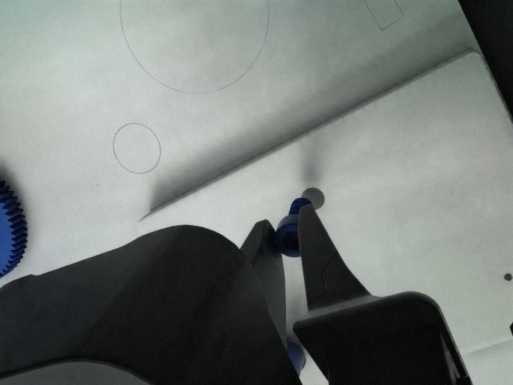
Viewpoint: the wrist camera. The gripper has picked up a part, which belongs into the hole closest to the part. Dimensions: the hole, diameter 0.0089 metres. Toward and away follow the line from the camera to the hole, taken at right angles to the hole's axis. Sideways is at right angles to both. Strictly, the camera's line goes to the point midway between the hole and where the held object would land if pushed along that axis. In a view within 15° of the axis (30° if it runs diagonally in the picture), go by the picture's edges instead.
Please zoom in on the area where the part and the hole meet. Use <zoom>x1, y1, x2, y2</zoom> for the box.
<zoom>250, 170, 350, 270</zoom>
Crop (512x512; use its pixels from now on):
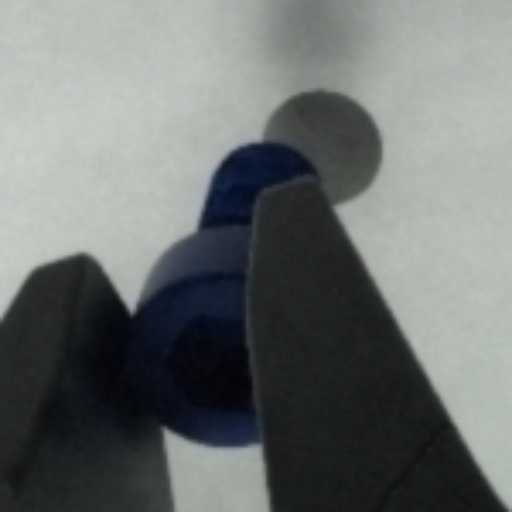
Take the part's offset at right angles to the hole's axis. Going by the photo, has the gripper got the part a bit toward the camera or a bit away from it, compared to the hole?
A bit away from the camera, 1.9 mm.
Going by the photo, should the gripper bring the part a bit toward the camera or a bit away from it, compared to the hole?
A bit toward the camera, 1.9 mm.
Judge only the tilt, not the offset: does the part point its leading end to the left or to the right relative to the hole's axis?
left
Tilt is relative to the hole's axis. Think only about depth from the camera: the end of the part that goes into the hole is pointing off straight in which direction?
Toward the camera
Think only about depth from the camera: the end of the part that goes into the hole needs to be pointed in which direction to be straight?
Away from the camera
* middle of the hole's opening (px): (321, 148)
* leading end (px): (267, 190)
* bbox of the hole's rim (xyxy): [263, 90, 381, 204]
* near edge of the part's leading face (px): (291, 144)
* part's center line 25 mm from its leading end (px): (225, 338)
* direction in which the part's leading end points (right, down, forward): [0.18, -0.36, 0.91]
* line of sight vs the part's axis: 24 degrees
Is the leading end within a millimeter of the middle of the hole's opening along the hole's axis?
no
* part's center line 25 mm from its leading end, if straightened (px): (203, 309)
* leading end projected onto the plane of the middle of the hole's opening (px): (285, 156)
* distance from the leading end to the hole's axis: 2.9 mm
